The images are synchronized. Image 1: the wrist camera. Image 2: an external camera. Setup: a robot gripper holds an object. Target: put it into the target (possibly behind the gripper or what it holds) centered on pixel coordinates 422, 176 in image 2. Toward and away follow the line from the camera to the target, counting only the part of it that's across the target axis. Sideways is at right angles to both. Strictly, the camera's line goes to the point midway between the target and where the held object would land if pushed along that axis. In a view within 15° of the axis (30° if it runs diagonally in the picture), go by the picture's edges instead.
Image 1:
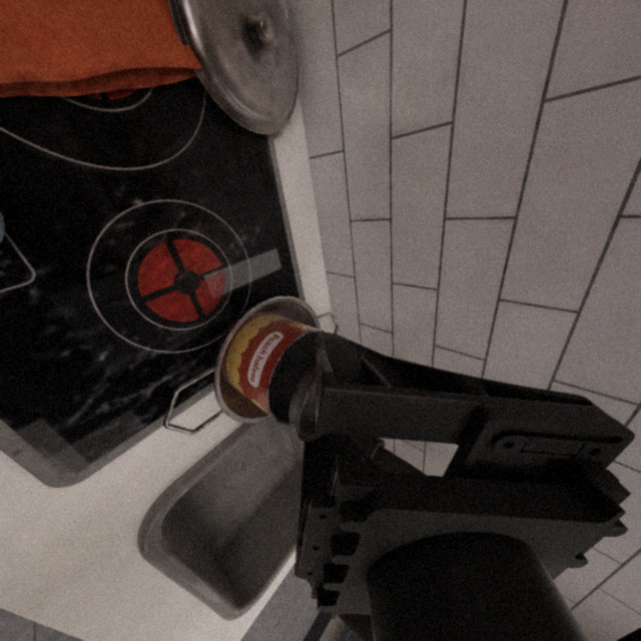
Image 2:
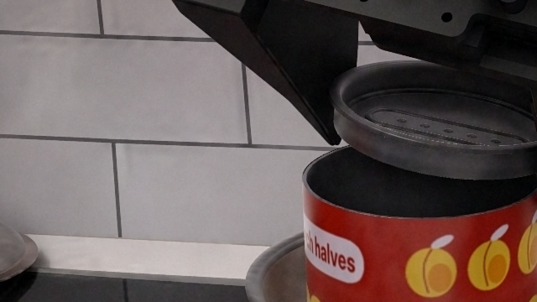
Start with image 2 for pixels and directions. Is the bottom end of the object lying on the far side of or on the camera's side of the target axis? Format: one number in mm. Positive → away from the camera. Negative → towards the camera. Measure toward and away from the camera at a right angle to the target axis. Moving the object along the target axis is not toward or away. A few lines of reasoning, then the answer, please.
Image 2: leading end at (447, 136), target at (422, 176)
Image 1: leading end at (323, 387), target at (306, 377)
Let g be the gap along the axis, d the offset away from image 2's camera, and s the offset to the right in image 2
s ≈ 6.8 mm
In image 2 it looks 10.6 mm out along the axis: 0.94 g + 0.35 d = 10.6
In image 1 it looks 0.8 mm across the axis (down is positive): -0.91 d + 0.41 s = 0.8
Solving: g = 10.5 mm, d = 2.2 mm
=> 2.2
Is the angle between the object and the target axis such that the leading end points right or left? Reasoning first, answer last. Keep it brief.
Leading end at (447, 136)
10 mm back along its center line: (452, 101)
If it were straight, that would be at (446, 100)
The difference has a component of 5.5 px right
At about 3.81 px/mm, that's 5.5 / 3.81 = 1.4 mm
Its tail end leans asin(1.4 / 10) = 8° that way, so its leading end points left
=> Left
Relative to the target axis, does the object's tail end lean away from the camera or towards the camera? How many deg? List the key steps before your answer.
If it were straight, the object would be seen about 71° from end-on
It's seen about 69° from end-on
Its tail end leans 71 - 69 = 2° towards the camera, so its leading end points away from the camera
=> 2° towards
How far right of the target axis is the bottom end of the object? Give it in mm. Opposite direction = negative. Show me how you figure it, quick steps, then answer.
Leading end at (447, 136), target at (422, 176)
Gap along the axis ≈ 10.5 mm
Pushed straight in, it lands at (448, 173)
Its miss has a component of 25.6 px right
Scale that way ≈ 3.75 px/mm
Offset = 25.6 / 3.75 = 6.8 mm
=> 6.8
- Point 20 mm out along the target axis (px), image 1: (329, 389)
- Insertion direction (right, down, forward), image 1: [-0.74, -0.24, 0.63]
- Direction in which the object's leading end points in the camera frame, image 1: [-0.74, -0.37, 0.56]
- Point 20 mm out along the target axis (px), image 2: (421, 105)
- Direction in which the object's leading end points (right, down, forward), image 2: [-0.09, 0.92, 0.38]
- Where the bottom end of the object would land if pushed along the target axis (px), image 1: (311, 381)
